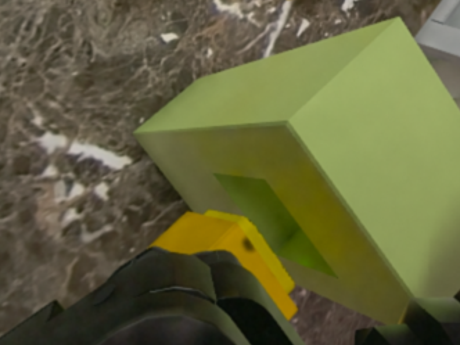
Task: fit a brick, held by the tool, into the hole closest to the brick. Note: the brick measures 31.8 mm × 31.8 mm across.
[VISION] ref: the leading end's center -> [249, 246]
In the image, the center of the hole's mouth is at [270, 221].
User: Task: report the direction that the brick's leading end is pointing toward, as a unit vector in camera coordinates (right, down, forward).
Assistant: [0.71, -0.58, 0.40]
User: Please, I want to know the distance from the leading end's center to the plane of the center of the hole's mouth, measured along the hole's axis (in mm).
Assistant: 9.9 mm
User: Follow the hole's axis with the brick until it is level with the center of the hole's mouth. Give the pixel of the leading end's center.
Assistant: [271, 223]
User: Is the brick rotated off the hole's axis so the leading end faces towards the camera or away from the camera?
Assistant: away
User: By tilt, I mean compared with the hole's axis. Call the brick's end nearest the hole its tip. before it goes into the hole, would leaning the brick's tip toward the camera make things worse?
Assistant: no
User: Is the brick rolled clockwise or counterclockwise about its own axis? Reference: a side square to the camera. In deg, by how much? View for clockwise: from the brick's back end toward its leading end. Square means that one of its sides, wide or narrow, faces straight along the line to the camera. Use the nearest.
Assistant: clockwise, 27.7°
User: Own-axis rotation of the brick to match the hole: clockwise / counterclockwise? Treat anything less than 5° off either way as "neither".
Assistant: neither
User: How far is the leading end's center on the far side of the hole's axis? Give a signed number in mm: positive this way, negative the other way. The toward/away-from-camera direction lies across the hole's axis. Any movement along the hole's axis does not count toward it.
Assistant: 0.7
